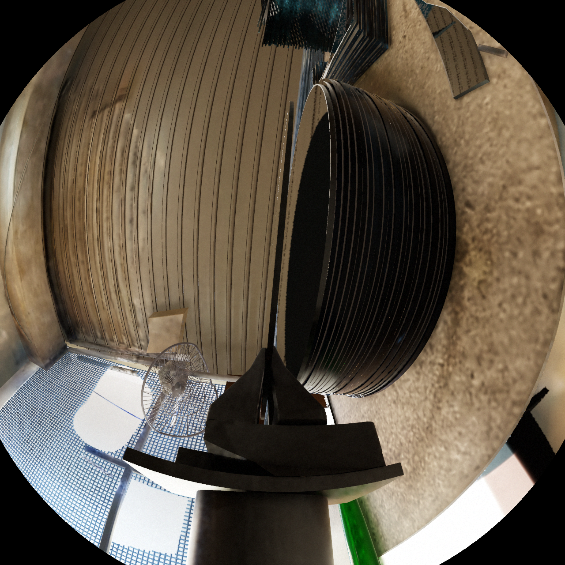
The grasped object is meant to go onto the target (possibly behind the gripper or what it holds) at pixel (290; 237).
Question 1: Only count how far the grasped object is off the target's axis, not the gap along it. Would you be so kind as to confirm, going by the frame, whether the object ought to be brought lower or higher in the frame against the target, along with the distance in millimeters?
Higher, 25.4 mm
